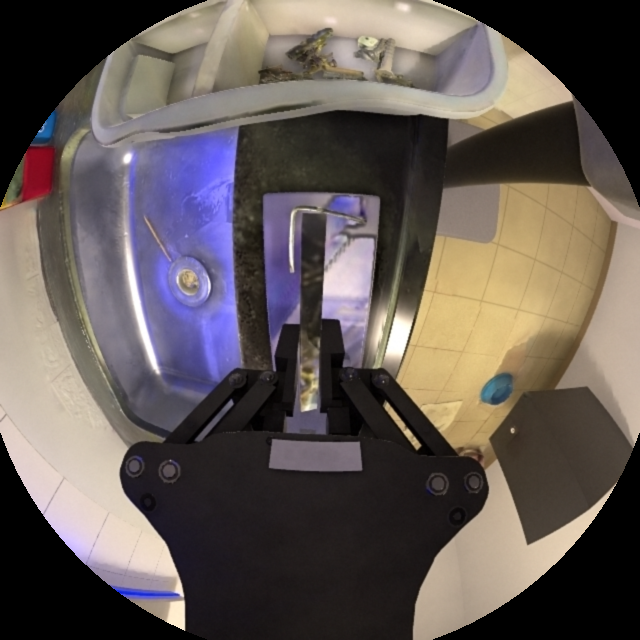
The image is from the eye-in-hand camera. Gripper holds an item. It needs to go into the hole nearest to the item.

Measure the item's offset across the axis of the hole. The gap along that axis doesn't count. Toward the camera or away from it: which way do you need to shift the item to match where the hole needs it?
Away

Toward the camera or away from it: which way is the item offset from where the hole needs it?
Toward

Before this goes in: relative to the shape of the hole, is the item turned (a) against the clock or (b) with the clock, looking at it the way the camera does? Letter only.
a

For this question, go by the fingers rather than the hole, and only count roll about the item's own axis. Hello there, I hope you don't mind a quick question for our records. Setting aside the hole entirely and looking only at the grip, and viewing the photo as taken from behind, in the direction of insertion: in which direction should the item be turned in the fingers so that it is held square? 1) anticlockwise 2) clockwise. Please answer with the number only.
2

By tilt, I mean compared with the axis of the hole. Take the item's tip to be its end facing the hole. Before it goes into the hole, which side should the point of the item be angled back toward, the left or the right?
It should be angled back toward the right.

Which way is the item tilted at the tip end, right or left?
Left

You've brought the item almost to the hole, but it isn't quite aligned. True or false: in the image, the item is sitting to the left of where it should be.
False

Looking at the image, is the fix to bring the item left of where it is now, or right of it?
The fix is to bring it left.
